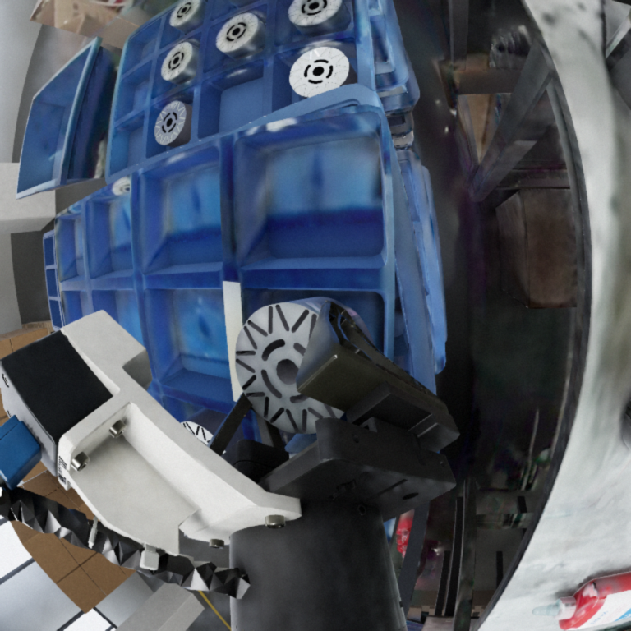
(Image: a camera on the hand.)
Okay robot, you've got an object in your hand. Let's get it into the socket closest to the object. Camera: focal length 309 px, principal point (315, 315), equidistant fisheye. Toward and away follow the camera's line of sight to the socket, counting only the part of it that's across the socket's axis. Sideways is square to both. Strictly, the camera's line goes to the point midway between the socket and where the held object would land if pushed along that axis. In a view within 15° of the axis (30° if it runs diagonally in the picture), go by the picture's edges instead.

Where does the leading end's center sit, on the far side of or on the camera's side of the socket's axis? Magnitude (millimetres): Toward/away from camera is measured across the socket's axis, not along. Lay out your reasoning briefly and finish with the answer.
Leading end at (320, 354), socket at (309, 359)
Gap along the axis ≈ 7.9 mm
Pushed straight in, it lands at (324, 350)
Its miss has a component of 17.5 px towards the camera
Scale that way ≈ 1.27 px/mm
Offset = 17.5 / 1.27 = 13.8 mm
So: Camera's side, 13.8 mm
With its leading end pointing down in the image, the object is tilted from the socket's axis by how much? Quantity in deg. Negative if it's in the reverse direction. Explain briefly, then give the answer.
Leading end at (320, 354)
30 mm back along its center line: (297, 366)
If it were straight, that would be at (300, 371)
The difference has a component of 5.7 px up in the image
At about 1.77 px/mm, that's 5.7 / 1.77 = 3.2 mm
Its back end leans asin(3.2 / 30) = 6° that way, so its leading end points down in the image
So: 6
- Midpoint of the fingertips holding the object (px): (290, 353)
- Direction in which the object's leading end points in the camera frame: [0.45, -0.13, 0.89]
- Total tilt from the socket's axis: 6°
